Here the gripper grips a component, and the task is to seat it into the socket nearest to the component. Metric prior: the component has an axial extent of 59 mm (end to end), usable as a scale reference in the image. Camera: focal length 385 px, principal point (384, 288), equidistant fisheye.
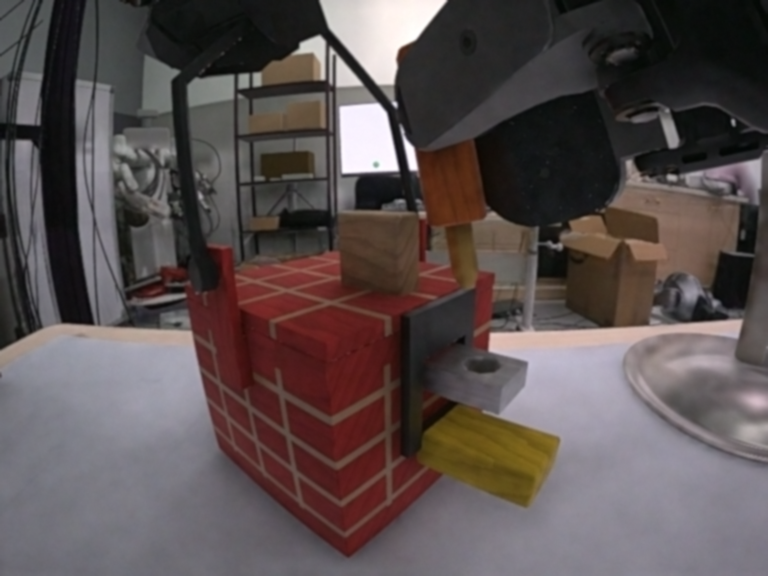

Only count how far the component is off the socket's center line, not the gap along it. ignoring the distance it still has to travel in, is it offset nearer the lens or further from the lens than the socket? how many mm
further from the lens, 4.3 mm

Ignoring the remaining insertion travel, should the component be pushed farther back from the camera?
No.

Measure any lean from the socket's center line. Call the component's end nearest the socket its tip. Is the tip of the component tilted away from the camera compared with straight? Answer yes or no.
no

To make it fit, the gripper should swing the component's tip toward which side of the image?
Left

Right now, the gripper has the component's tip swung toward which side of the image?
Right

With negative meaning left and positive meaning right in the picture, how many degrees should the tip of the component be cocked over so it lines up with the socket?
-10°

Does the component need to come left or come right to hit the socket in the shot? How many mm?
Right, 4.5 mm

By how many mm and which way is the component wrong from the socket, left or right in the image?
4.5 mm left

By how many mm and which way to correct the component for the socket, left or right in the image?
4.5 mm right
